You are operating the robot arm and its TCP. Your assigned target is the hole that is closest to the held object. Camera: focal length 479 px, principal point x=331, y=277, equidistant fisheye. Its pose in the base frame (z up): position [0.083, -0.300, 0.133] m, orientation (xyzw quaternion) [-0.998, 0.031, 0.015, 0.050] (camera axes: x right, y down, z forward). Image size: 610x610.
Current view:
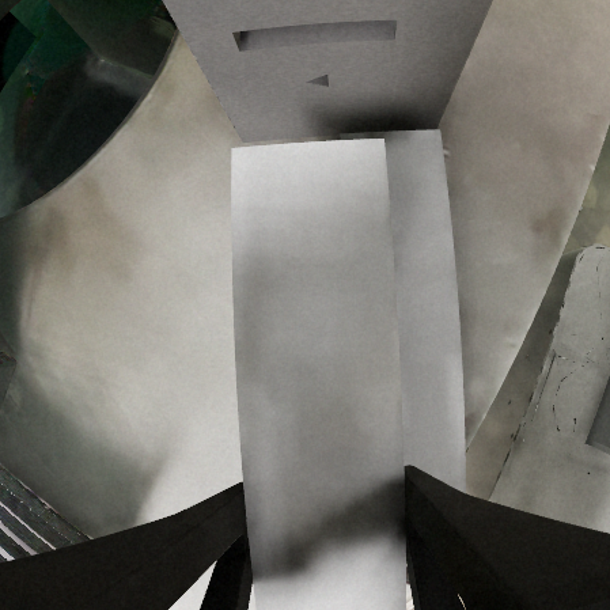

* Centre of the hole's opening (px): x=315, y=34
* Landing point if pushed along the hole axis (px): x=302, y=40
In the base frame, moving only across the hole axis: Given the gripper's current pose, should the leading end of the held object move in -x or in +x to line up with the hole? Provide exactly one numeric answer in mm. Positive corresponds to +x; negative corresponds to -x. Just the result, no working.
+3
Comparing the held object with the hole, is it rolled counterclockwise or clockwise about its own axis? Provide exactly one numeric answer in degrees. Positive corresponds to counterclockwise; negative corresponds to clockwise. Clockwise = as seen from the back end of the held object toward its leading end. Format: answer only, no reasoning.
-0.6
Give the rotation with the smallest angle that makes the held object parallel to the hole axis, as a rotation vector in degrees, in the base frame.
[1, 0, 1]
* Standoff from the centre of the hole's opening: 30 mm
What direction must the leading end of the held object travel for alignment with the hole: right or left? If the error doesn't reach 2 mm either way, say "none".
Right
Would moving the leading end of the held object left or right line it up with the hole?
Right
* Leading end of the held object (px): x=308, y=145
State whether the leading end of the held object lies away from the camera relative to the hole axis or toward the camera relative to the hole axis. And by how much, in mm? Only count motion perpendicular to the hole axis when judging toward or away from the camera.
Away, 2 mm
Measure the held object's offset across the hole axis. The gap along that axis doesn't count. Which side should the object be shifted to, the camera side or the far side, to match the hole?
The camera side, 2 mm.
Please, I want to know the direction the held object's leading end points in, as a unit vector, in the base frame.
[0.01, 1.00, -0.02]
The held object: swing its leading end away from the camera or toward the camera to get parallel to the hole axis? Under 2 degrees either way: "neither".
neither
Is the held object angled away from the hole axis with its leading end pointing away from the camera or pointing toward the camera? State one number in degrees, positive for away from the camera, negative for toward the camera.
+1.4
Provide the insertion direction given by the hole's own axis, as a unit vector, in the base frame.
[0.00, 1.00, 0.00]
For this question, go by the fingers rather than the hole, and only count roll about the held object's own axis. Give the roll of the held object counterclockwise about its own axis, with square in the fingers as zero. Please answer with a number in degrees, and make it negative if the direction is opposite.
-0.8
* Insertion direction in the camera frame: [-0.06, -0.99, 0.10]
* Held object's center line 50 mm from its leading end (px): x=317, y=360
